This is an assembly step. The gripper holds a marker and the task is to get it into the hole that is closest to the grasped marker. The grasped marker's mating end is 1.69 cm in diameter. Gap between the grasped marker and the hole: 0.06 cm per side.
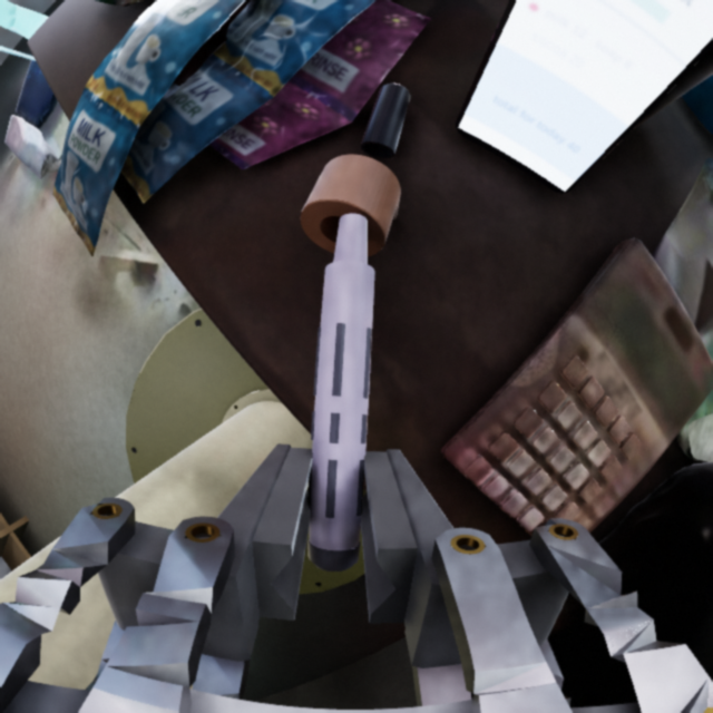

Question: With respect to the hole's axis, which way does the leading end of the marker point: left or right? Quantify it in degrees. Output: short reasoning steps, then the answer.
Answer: Leading end at [353, 220]
50 mm back along its center line: [344, 357]
If it were straight, that would be at [306, 344]
The difference has a component of 41.0 px right
At about 3.19 px/mm, that's 41.0 / 3.19 = 12.9 mm
Its tail end leans asin(12.9 / 50) = 15° that way, so its leading end points left
Answer: Left, 15°

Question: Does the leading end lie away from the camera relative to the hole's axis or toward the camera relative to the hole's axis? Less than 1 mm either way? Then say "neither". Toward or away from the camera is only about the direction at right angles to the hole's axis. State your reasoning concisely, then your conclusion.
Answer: Leading end at [353, 220], hole at [341, 231]
Gap along the axis ≈ 1.8 mm
Pushed straight in, it lands at [354, 216]
Its miss has a component of 18.4 px toward the camera
Scale that way ≈ 1.57 px/mm
Offset = 18.4 / 1.57 = 11.7 mm
Answer: Toward

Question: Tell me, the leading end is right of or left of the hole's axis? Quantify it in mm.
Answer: Right, 2.6 mm

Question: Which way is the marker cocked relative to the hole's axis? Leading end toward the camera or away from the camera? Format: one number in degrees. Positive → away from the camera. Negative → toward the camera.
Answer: -6

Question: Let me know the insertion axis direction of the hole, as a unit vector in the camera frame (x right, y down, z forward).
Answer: [0.28, -0.91, 0.30]

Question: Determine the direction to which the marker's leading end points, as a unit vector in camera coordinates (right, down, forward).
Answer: [0.06, -0.99, 0.15]
